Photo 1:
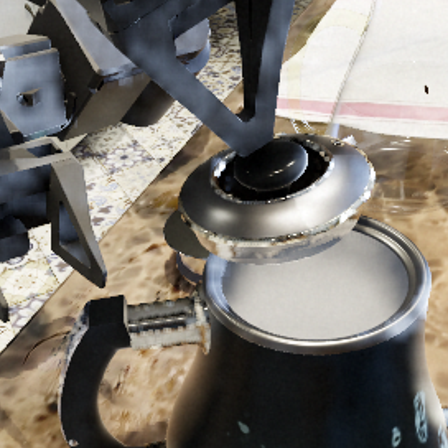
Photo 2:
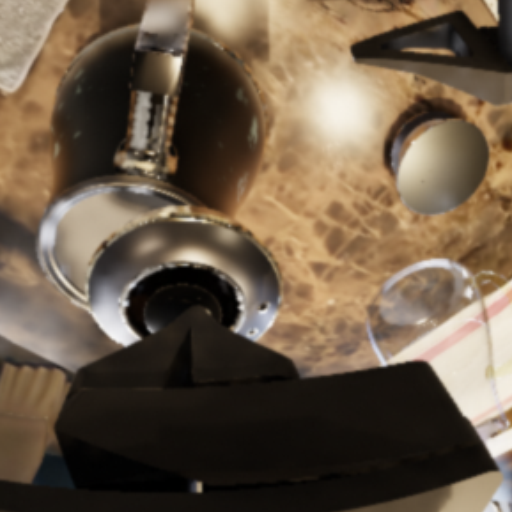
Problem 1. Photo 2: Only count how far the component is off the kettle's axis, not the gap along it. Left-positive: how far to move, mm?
24 mm
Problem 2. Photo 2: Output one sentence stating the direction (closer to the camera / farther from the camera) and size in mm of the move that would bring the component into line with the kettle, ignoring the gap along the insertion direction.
Move it 10 mm farther from the camera.
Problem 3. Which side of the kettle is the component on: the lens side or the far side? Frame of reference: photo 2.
the lens side
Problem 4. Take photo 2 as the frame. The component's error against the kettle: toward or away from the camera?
Toward
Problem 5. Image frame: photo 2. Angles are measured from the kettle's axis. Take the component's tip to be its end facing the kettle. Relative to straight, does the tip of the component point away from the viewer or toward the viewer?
away
